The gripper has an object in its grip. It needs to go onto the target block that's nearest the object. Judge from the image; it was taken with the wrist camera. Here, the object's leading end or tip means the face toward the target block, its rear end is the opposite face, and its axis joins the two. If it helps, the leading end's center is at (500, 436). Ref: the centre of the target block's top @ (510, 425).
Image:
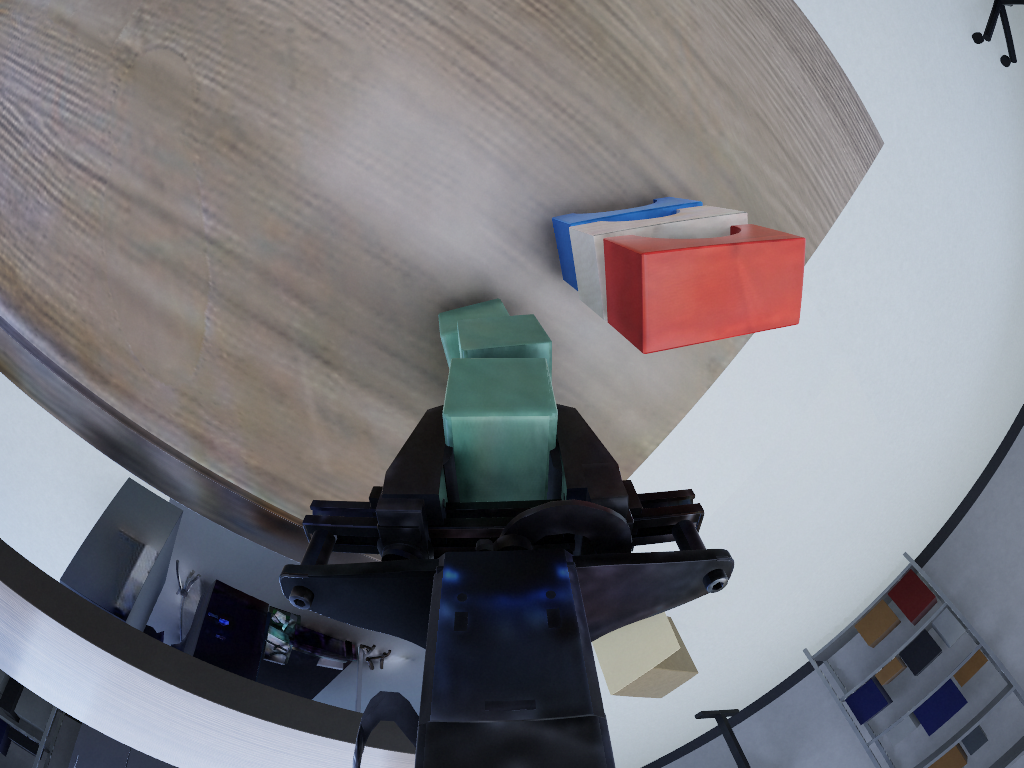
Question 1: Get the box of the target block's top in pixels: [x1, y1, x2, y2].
[461, 342, 552, 495]
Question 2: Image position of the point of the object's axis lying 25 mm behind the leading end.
(502, 488)
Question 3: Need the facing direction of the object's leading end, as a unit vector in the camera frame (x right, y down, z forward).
[-0.06, -0.52, 0.85]
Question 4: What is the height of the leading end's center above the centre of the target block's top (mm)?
6.7 mm
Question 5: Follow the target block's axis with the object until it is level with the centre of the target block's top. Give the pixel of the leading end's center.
(497, 426)
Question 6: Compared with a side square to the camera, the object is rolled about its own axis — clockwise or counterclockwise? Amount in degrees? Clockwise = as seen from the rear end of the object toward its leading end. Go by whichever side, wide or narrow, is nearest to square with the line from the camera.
Clockwise, 2 degrees
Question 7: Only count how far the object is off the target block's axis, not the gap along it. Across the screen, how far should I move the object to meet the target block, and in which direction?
4.4 mm to the right
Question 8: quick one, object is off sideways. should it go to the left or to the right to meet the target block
to the right
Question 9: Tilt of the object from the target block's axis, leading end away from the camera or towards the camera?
Towards
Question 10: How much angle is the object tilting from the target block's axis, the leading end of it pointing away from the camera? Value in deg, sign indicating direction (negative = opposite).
-4
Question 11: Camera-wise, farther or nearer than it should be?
Nearer
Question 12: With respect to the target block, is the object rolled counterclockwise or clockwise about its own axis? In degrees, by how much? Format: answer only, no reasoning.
Clockwise, 1 degree
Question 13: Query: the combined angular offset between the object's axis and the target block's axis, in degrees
8 degrees
